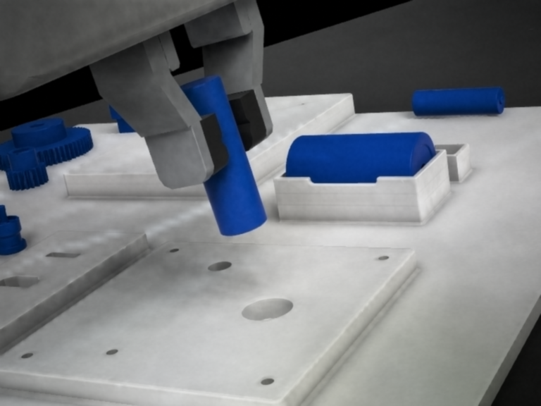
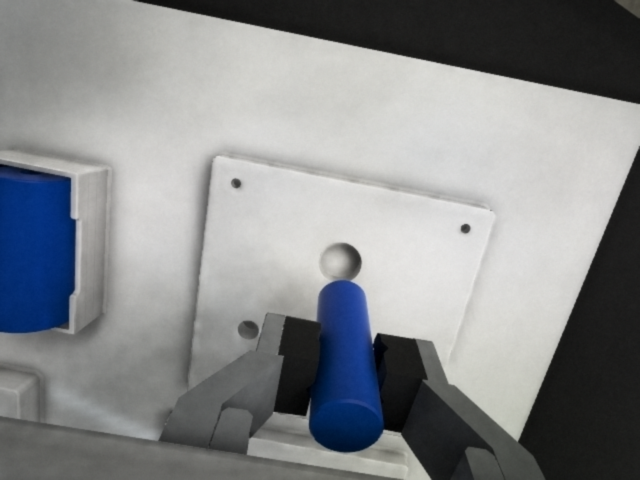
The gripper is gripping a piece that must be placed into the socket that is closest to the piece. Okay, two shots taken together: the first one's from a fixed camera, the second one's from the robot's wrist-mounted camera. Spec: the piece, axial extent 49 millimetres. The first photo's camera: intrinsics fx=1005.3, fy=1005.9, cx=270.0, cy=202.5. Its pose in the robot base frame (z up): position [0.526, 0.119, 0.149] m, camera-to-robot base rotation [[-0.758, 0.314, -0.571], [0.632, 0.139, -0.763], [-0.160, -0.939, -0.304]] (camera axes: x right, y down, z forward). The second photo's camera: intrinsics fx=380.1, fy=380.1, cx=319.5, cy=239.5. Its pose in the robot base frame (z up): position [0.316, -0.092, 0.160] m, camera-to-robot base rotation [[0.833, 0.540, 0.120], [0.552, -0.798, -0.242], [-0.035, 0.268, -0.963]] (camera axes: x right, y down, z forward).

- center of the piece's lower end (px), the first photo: (244, 226)
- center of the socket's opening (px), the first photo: (267, 308)
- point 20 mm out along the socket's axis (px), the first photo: (257, 253)
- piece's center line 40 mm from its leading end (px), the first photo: (204, 110)
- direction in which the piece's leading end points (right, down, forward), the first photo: [0.30, 0.92, 0.25]
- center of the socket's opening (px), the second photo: (339, 263)
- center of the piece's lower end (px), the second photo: (342, 300)
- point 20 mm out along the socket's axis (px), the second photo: (340, 281)
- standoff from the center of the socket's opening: 29.5 mm
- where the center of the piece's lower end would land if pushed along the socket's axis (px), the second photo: (340, 269)
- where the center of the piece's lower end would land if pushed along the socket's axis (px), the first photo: (259, 309)
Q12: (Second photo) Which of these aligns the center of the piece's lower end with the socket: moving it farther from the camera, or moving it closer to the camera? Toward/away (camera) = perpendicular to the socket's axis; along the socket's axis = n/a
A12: closer
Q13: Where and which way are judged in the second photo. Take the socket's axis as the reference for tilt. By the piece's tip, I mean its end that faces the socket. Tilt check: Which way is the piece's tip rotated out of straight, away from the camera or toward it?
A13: The tip is rotated 8.8° toward the camera.
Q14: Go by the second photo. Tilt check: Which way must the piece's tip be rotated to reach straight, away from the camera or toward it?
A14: The tip must be rotated 8.8° away from the camera.
